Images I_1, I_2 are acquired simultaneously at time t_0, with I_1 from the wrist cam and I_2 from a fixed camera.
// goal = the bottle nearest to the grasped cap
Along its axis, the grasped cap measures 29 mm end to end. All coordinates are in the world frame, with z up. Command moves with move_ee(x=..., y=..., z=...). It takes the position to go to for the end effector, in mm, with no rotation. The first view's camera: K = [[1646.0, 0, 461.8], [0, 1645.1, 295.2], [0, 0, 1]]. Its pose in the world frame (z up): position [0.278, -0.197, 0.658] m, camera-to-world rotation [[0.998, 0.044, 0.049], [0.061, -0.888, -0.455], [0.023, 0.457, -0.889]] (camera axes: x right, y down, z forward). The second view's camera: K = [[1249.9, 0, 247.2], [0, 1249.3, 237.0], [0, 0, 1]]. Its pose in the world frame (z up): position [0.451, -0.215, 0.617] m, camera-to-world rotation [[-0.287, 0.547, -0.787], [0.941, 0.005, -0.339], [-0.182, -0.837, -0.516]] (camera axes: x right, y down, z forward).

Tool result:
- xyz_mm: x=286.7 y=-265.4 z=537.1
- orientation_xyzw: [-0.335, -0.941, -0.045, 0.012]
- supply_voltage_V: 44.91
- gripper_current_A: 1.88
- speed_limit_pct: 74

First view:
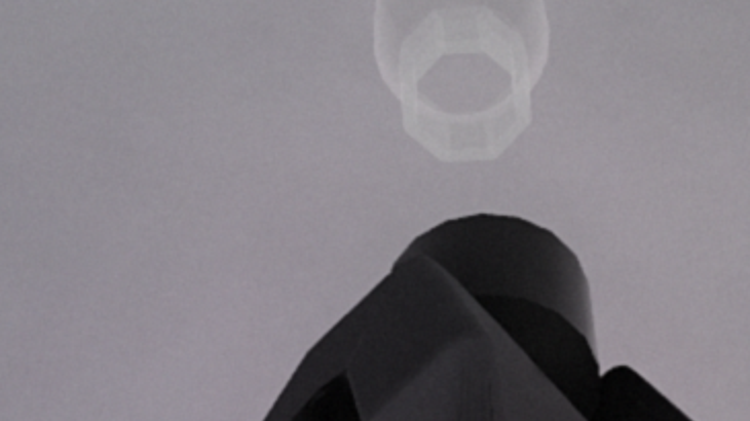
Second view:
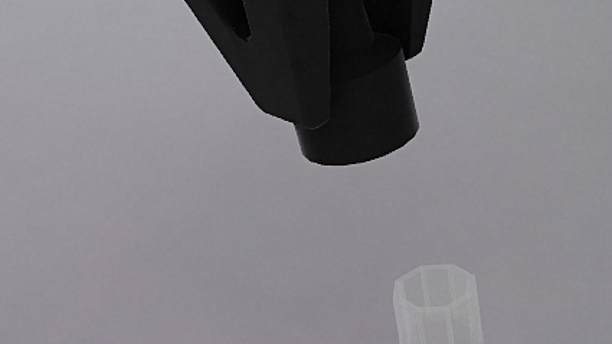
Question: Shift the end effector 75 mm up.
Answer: move_ee(x=286.7, y=-265.4, z=612.1)
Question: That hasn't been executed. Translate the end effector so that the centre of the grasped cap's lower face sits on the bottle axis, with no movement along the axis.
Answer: move_ee(x=285.1, y=-257.4, z=537.1)
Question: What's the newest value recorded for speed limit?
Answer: 74%
